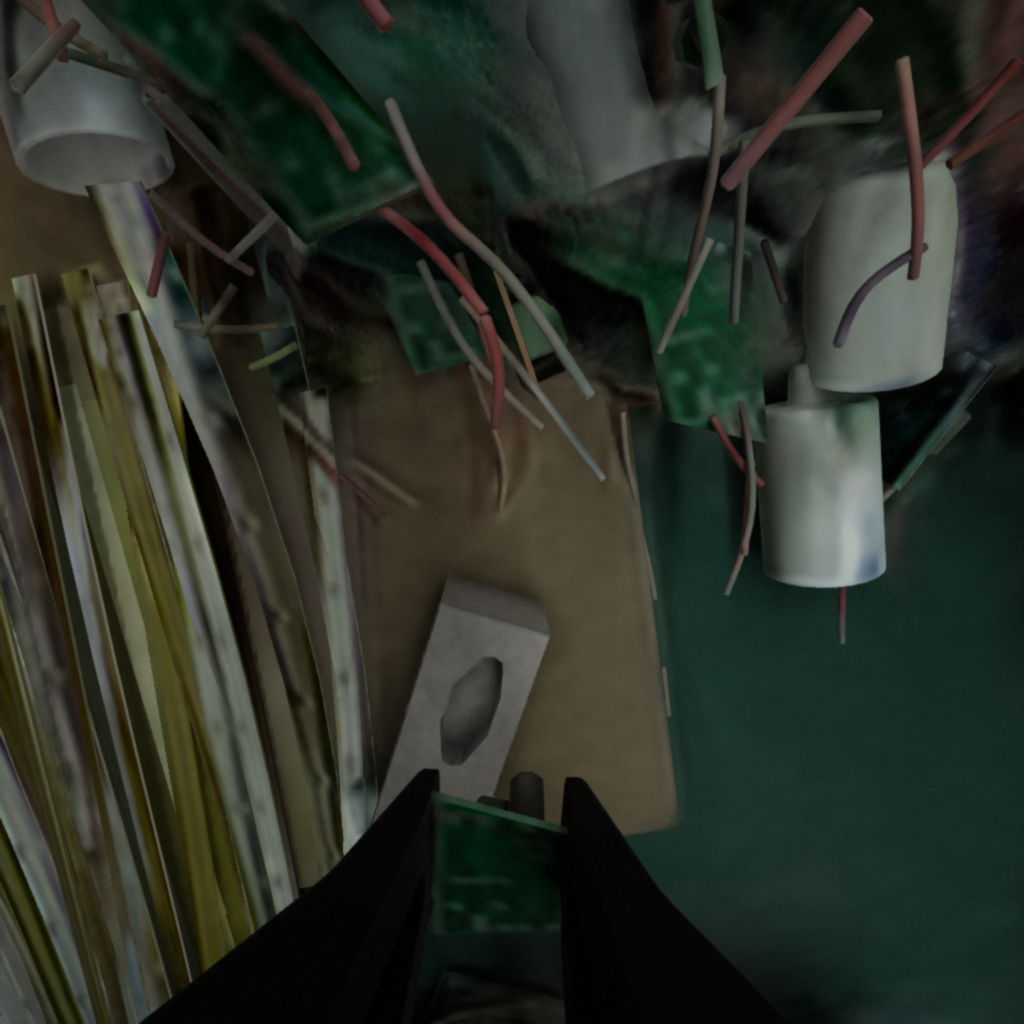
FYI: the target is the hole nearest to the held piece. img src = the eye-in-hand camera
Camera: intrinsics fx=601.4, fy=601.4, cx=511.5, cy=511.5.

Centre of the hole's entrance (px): (469, 711)
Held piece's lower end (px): (498, 816)
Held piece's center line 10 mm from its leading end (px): (499, 874)
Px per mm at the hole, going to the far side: 3.7
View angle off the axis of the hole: 31 deg
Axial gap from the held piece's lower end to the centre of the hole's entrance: 38.4 mm
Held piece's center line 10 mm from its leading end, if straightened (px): (498, 860)
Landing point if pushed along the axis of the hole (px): (499, 702)

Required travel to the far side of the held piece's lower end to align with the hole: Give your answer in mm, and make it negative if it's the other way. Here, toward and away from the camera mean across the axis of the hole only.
+2.7

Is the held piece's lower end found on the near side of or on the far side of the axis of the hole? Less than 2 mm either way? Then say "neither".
Near side

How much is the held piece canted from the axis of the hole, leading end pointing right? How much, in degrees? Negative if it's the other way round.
-2

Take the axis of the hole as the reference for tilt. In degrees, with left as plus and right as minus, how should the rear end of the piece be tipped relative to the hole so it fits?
+2°

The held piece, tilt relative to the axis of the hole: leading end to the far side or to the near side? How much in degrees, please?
18 deg to the near side

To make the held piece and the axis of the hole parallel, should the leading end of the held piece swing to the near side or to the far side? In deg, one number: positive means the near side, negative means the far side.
-18
